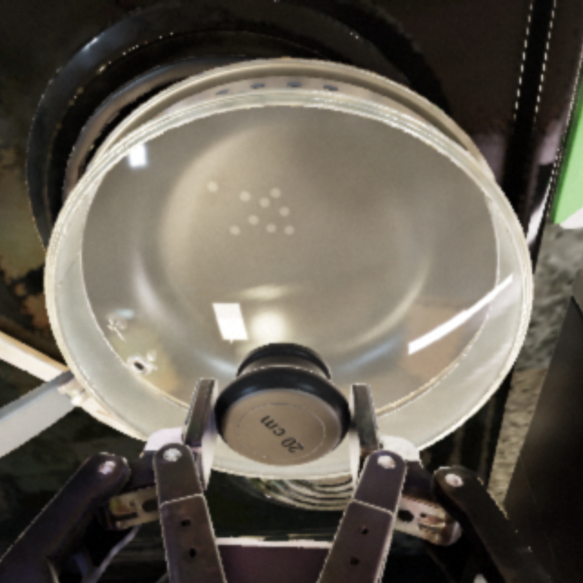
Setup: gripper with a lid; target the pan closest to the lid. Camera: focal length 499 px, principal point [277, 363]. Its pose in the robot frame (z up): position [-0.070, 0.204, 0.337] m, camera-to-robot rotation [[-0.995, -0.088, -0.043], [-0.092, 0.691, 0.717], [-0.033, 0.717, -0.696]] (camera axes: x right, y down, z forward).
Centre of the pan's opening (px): [286, 298]
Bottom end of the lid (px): [286, 304]
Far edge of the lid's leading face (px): [282, 433]
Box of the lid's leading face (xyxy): [80, 77, 499, 433]
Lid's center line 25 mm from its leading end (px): [285, 337]
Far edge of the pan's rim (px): [282, 423]
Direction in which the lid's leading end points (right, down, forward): [0.04, -0.68, 0.73]
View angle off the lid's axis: 36.0°
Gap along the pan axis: 9 mm
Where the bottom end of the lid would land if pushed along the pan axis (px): [286, 293]
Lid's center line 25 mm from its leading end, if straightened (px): [285, 339]

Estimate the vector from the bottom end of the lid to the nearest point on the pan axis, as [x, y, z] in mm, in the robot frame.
[-0.1, 3.5, 0.0]

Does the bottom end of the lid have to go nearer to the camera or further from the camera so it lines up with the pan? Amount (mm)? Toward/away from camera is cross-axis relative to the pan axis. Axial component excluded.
3 mm further

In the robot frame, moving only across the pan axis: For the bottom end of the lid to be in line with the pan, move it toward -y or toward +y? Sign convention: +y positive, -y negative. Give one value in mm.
3

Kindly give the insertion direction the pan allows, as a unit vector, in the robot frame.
[0.00, 0.00, -1.00]

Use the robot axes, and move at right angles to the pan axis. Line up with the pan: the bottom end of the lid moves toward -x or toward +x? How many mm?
0 mm

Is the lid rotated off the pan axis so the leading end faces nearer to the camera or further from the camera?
Further
